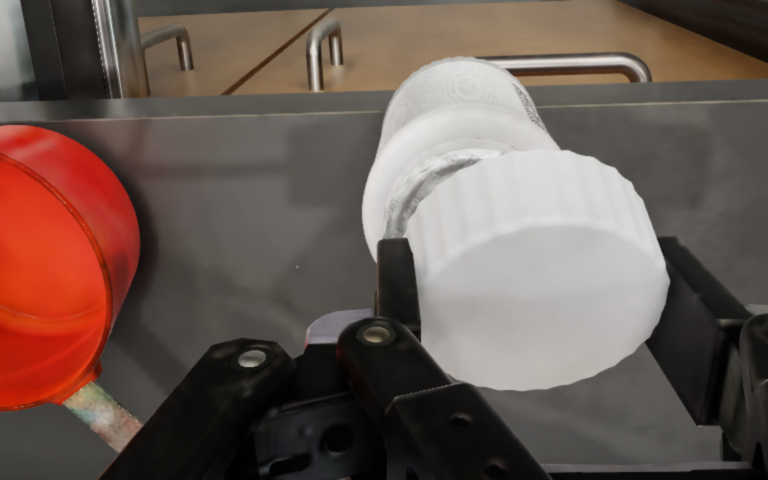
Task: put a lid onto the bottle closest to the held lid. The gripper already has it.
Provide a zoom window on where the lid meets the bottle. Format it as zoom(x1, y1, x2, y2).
zoom(300, 0, 750, 450)
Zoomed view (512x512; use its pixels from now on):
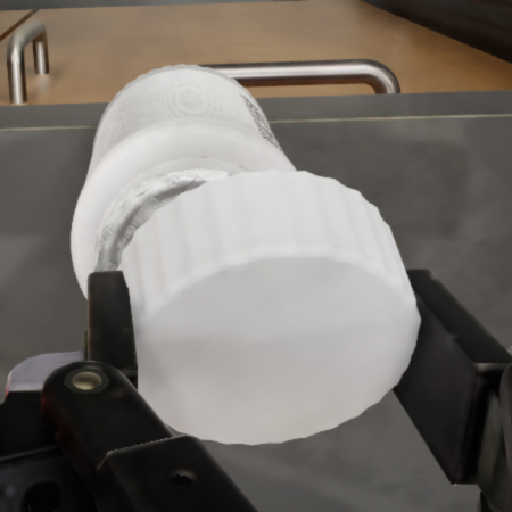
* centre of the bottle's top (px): (196, 269)
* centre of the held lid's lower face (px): (253, 280)
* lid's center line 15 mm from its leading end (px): (267, 340)
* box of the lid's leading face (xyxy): [114, 168, 394, 371]
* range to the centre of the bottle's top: 18.3 cm
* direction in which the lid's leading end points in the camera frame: [-0.04, -0.68, 0.73]
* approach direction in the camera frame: [0.06, -0.36, 0.93]
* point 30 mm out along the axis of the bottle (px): (204, 334)
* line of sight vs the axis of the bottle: 21°
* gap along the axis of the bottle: 12.5 mm
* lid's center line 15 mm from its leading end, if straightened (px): (262, 313)
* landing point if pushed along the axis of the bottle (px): (246, 257)

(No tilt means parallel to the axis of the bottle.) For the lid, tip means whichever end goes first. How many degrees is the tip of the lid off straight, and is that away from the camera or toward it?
23°, toward the camera

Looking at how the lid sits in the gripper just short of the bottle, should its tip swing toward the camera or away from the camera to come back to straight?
Its tip should swing 23° away from the camera.

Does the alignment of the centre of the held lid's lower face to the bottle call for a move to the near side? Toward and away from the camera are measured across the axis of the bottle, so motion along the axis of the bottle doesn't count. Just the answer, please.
no

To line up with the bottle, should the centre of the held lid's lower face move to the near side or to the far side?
far side

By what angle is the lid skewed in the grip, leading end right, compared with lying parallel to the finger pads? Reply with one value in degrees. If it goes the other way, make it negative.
-1

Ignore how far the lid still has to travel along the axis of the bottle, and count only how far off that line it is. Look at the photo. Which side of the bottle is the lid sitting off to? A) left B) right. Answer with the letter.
B

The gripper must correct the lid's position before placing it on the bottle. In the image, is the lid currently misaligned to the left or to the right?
To the right

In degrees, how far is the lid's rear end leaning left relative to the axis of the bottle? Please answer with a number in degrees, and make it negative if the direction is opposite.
0
